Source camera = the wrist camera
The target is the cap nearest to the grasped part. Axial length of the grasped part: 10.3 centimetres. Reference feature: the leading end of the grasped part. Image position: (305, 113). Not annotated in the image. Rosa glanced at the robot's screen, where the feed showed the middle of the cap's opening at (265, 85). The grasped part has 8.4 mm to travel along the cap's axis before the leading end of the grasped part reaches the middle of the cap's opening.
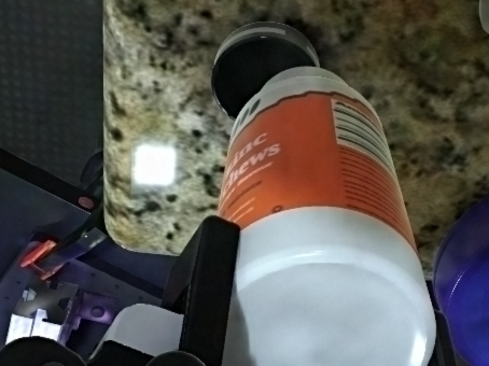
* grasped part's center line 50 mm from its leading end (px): (310, 196)
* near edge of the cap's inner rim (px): (267, 39)
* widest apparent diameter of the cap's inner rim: 103 px
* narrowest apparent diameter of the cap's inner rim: 87 px
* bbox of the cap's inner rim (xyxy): [214, 39, 316, 127]
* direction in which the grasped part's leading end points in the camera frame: [-0.05, -0.39, 0.92]
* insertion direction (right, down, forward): [-0.02, -0.47, 0.88]
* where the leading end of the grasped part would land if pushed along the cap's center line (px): (305, 100)
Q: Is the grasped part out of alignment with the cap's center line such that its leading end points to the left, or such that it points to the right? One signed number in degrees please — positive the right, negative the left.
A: -1
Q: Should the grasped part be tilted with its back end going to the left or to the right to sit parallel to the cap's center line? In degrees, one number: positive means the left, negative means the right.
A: 1
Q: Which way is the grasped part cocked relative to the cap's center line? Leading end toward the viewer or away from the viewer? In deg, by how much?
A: away, 5°
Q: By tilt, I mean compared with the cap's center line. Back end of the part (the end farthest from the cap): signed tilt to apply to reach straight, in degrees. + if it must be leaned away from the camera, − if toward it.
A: 5°
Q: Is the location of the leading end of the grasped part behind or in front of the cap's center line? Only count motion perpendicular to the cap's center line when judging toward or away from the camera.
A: behind
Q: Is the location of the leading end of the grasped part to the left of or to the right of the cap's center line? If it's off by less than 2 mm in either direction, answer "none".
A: right
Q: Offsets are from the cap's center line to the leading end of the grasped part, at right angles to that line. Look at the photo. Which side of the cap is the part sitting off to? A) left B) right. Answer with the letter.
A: B
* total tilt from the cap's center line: 5°
